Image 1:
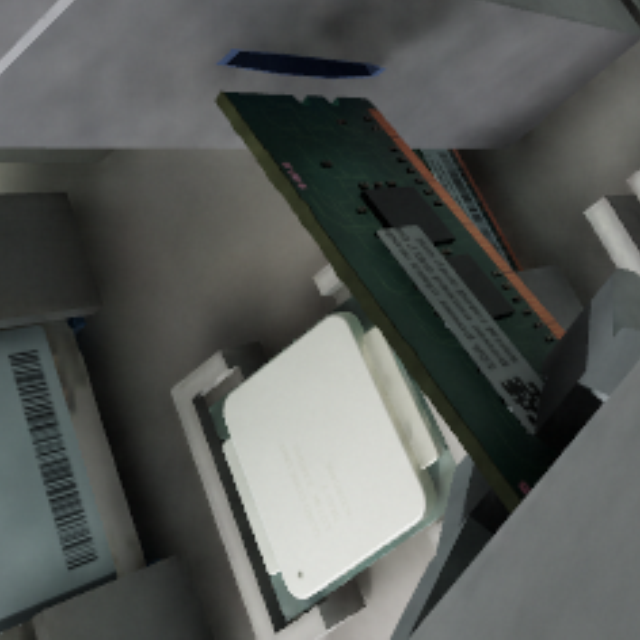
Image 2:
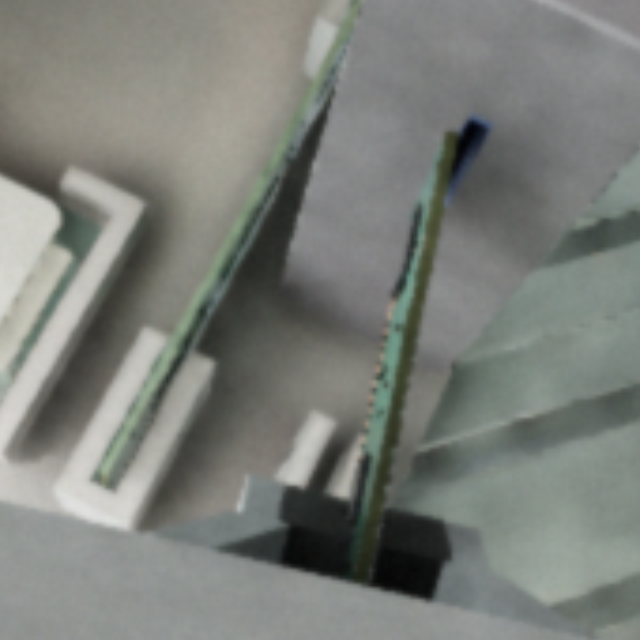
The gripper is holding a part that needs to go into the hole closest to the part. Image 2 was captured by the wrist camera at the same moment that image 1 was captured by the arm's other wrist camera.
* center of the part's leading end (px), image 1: [297, 98]
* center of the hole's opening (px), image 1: [308, 67]
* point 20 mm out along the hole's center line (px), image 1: [369, 189]
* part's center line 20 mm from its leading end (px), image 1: [379, 203]
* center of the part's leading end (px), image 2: [431, 178]
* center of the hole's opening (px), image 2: [451, 170]
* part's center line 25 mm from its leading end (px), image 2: [398, 338]
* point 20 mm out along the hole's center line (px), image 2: [397, 283]
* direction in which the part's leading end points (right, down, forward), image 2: [0.21, -0.92, 0.34]
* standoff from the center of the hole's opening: 4.0 mm
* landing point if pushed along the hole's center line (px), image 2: [442, 156]
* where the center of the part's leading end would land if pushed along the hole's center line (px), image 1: [286, 75]
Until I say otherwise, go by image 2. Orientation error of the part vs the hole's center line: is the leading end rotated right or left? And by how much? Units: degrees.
12.7 deg left
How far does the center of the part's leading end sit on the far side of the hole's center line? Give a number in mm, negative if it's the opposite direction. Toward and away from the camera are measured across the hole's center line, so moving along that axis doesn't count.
-2.7
